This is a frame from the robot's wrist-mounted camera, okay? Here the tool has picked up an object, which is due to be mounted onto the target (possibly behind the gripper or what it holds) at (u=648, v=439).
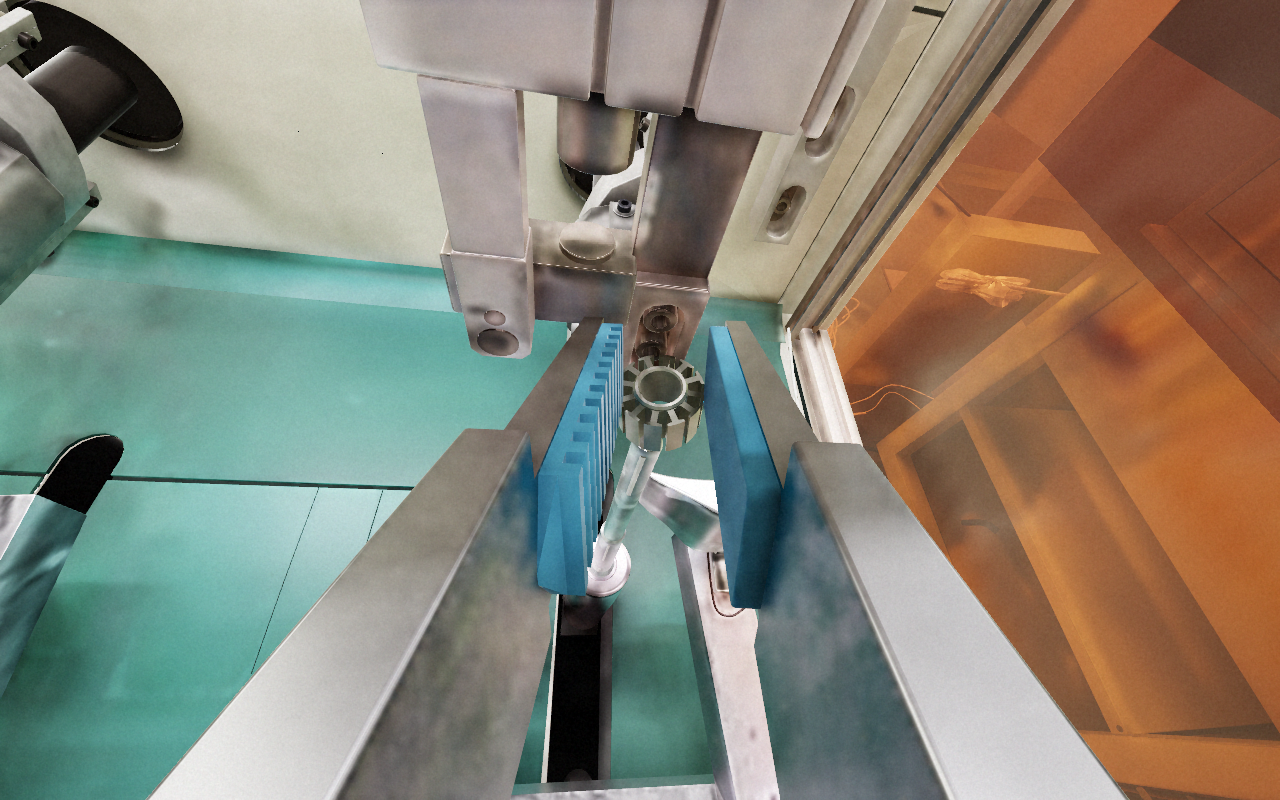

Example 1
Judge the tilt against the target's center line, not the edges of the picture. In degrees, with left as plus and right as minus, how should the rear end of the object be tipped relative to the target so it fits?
-10°
